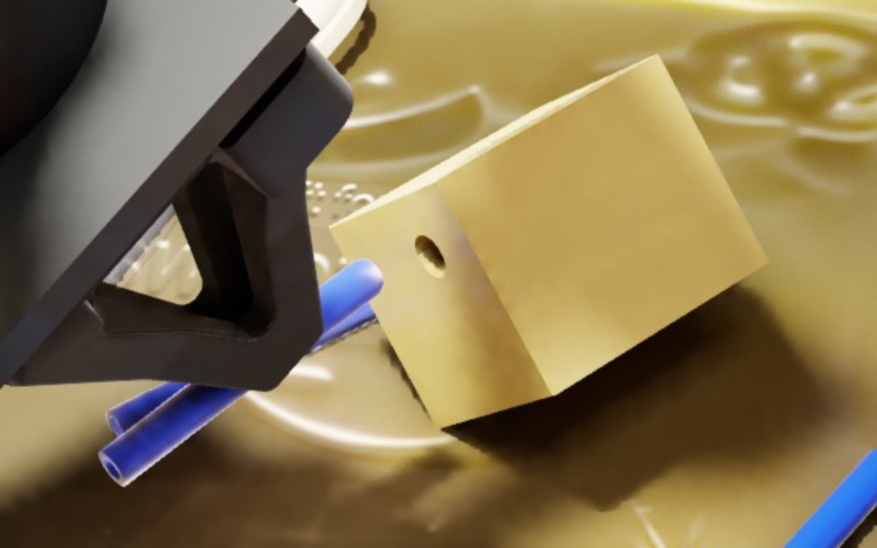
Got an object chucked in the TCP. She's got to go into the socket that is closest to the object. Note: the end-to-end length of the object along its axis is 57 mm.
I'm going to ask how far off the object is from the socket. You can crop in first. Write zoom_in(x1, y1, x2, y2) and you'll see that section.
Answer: zoom_in(270, 170, 450, 350)
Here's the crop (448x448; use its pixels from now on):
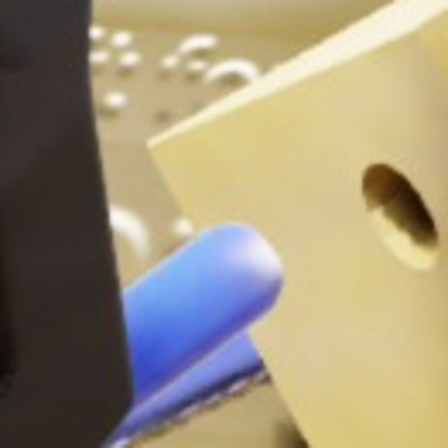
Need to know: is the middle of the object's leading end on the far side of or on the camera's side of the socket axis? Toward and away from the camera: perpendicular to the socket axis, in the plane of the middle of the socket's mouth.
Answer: Camera's side
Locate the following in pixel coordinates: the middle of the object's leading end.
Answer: (262, 251)
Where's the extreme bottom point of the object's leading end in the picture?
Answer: (291, 290)
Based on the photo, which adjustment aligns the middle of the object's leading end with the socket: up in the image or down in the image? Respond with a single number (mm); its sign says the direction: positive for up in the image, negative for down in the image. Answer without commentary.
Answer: -2.6
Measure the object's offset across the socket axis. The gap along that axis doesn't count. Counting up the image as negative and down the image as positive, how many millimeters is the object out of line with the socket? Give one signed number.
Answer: -2.6 mm
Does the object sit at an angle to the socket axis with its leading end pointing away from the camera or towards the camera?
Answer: Towards
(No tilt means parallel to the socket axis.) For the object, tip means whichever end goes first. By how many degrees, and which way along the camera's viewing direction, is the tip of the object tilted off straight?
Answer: 7° toward the camera
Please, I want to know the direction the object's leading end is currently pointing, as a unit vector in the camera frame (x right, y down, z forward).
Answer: [0.74, -0.57, 0.36]
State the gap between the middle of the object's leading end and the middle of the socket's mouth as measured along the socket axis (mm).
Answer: 11.1 mm
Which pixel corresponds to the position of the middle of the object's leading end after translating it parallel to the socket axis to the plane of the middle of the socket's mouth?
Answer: (389, 178)
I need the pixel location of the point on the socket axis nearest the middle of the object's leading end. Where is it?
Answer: (274, 289)
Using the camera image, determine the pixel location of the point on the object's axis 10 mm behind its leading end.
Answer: (150, 336)
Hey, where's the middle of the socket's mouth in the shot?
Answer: (400, 216)
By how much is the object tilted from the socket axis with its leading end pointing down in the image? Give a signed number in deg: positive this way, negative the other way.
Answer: -6
